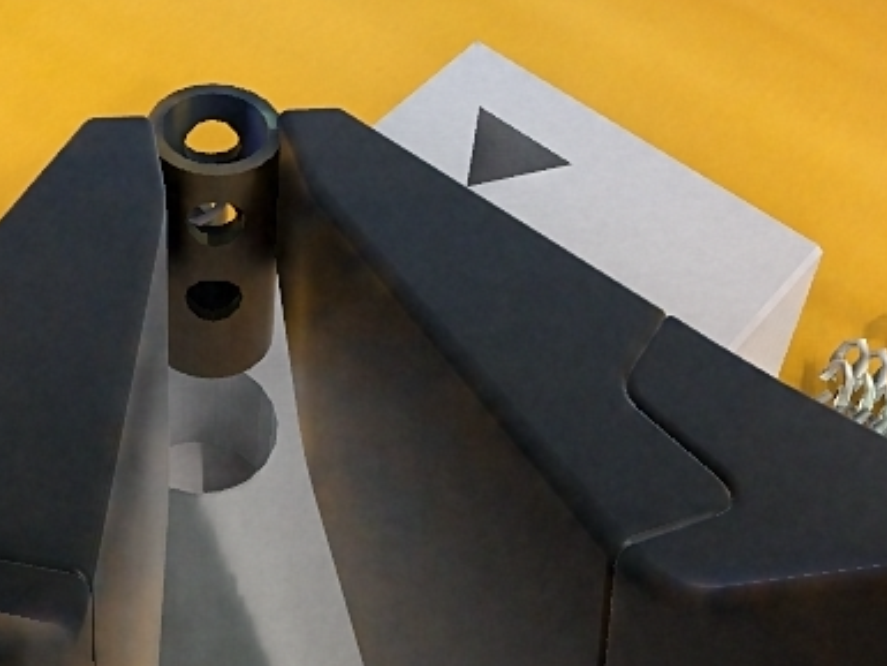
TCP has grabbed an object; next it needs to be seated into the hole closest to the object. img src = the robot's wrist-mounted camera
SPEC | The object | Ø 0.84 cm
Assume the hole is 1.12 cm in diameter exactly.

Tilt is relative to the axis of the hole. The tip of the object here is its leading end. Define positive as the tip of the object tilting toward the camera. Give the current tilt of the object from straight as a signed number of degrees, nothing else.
6
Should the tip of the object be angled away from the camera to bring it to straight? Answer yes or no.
yes
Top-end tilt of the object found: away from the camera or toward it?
The top end is tilted 6° away from the camera.
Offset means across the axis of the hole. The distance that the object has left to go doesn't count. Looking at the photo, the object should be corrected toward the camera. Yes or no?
No
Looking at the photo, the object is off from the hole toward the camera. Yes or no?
Yes
